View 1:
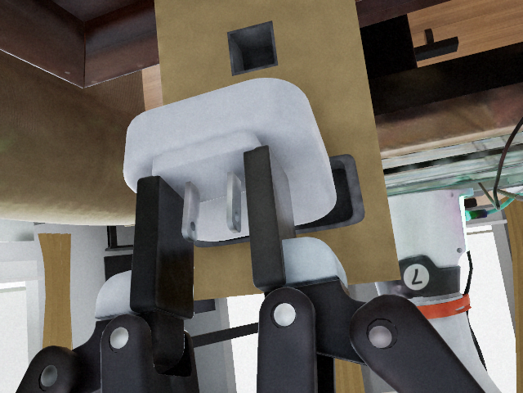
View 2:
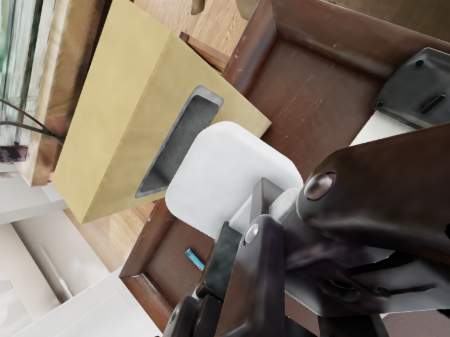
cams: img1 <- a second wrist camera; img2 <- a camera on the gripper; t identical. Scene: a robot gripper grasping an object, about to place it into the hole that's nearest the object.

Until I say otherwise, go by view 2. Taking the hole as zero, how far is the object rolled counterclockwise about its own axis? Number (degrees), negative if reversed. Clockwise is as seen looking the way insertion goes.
2

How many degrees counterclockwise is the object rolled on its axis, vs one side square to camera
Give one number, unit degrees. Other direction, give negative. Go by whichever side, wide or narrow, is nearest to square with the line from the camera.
26

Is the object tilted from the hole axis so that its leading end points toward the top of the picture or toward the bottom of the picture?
down

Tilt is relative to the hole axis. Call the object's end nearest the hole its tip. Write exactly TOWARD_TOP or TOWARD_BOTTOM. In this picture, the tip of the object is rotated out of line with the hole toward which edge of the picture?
TOWARD_BOTTOM

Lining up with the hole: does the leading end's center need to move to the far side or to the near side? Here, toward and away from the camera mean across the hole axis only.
far side

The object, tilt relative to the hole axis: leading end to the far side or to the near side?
near side

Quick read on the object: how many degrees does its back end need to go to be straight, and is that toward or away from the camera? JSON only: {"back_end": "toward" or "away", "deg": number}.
{"back_end": "toward", "deg": 16}
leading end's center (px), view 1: [263, 209]
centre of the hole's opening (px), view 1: [270, 202]
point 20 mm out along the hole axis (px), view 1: [258, 197]
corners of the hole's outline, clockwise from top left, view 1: [195, 184], [344, 158], [354, 223], [201, 244]
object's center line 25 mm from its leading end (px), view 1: [240, 179]
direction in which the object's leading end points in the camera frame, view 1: [0.32, 0.43, 0.84]
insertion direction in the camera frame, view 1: [0.25, 0.12, 0.96]
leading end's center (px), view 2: [186, 159]
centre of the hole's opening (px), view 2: [178, 149]
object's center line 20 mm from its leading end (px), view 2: [217, 179]
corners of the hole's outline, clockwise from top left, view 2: [194, 92], [220, 106], [168, 186], [135, 194]
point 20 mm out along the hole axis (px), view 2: [201, 172]
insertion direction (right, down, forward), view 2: [-0.71, -0.65, 0.26]
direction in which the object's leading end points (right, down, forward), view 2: [-0.83, -0.56, -0.05]
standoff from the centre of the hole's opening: 9.9 mm
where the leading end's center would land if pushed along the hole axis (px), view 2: [175, 148]
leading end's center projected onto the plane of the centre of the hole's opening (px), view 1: [269, 211]
